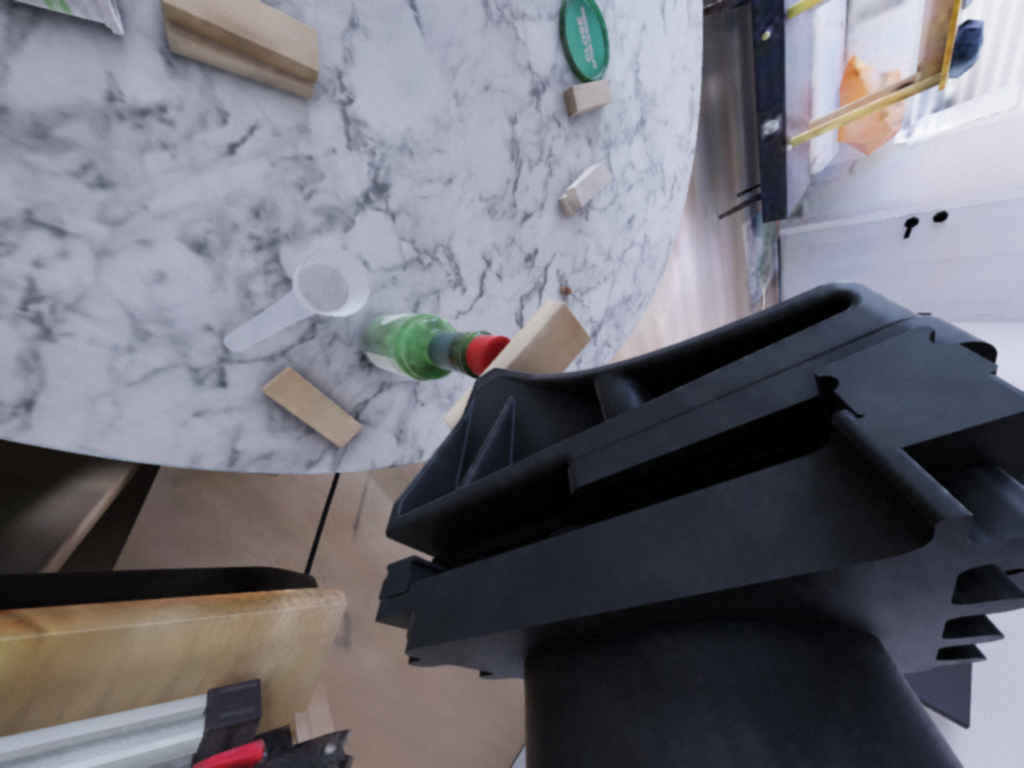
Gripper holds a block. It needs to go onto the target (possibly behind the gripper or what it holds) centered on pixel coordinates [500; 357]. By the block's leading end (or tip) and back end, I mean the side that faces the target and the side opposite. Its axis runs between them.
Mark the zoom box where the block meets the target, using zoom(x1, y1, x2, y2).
zoom(380, 270, 650, 540)
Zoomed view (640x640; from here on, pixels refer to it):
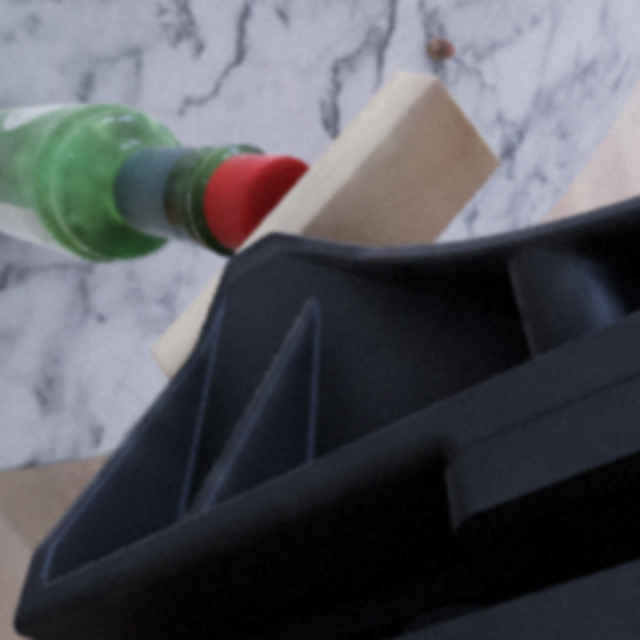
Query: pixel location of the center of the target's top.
[286, 208]
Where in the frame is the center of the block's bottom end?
[312, 245]
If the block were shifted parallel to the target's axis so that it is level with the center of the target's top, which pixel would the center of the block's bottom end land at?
[278, 239]
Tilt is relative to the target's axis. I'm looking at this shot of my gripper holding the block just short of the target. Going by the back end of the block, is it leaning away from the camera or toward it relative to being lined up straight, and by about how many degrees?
Toward the camera, 11°
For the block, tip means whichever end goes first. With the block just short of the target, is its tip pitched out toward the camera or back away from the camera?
Back away from the camera
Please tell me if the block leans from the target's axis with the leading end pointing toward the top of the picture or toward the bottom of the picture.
up
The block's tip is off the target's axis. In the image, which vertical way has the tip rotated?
Up
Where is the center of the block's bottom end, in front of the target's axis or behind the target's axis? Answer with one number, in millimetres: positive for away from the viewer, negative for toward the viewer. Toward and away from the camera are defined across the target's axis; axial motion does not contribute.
-1
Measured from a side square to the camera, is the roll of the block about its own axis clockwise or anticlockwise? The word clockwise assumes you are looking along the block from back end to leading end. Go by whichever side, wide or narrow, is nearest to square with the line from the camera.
clockwise
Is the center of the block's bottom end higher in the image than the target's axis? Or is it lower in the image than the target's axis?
lower
